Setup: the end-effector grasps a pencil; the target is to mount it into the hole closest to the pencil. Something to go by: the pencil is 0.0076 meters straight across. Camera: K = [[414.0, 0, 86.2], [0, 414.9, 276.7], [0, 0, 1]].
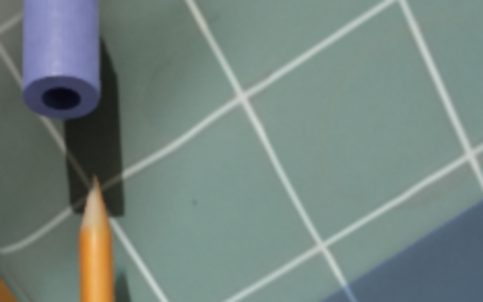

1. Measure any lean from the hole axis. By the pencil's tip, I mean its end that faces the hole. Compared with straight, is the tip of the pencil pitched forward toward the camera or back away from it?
The tip is pitched forward toward the camera.

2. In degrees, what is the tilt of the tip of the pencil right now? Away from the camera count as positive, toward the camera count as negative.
-4°

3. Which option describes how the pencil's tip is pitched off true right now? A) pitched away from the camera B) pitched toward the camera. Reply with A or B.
B

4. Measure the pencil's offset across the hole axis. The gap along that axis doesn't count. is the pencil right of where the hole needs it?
yes

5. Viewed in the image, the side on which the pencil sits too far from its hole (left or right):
Right

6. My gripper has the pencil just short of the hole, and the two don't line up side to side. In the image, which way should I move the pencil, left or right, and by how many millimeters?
Left, 7 mm

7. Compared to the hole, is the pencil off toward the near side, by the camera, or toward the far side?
Toward the far side, 5 mm.
